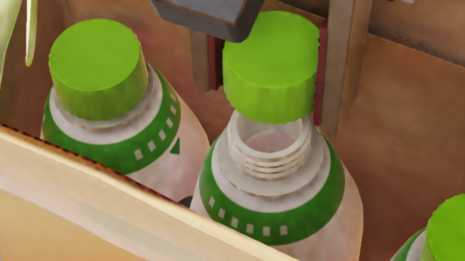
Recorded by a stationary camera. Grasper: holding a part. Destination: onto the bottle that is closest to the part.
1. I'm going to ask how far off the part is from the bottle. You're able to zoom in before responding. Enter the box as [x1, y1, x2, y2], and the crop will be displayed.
[190, 0, 370, 180]
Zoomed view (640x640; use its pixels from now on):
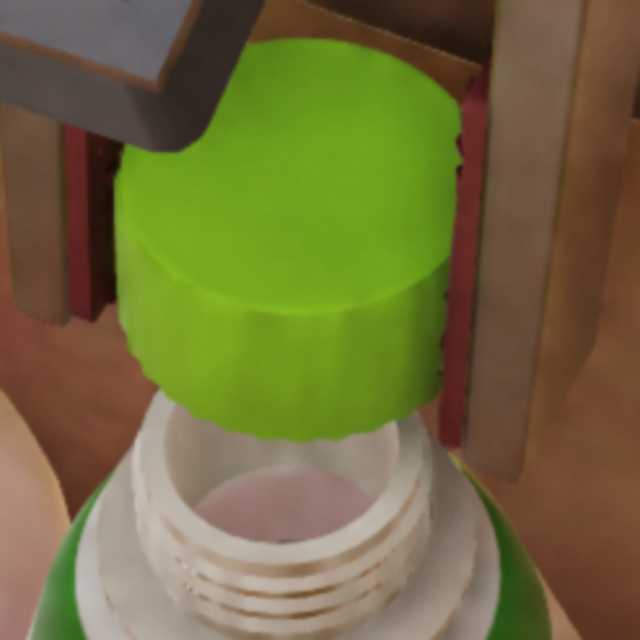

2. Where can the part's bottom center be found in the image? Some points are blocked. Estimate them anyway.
(302, 294)

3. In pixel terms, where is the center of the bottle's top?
(281, 444)

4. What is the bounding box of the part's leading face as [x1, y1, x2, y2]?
[118, 154, 486, 441]

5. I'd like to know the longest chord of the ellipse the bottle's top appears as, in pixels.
283 px

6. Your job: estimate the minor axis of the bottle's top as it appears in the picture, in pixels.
234 px

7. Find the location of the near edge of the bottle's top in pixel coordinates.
(286, 565)

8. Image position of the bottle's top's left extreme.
(138, 450)

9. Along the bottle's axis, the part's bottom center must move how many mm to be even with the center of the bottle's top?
15 mm

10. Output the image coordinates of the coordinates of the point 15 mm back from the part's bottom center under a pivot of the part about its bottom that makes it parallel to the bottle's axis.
(298, 187)

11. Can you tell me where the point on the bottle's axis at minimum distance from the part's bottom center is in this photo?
(276, 345)

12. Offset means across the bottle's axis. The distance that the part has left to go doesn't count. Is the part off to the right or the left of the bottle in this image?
The right

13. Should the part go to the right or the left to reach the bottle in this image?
The left

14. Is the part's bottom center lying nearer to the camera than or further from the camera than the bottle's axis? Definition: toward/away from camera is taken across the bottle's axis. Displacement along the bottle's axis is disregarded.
further

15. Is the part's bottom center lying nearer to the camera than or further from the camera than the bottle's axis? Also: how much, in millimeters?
further, 5 mm

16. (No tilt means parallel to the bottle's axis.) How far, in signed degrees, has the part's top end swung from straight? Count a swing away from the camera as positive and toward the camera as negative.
+3°

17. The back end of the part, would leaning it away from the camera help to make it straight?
No
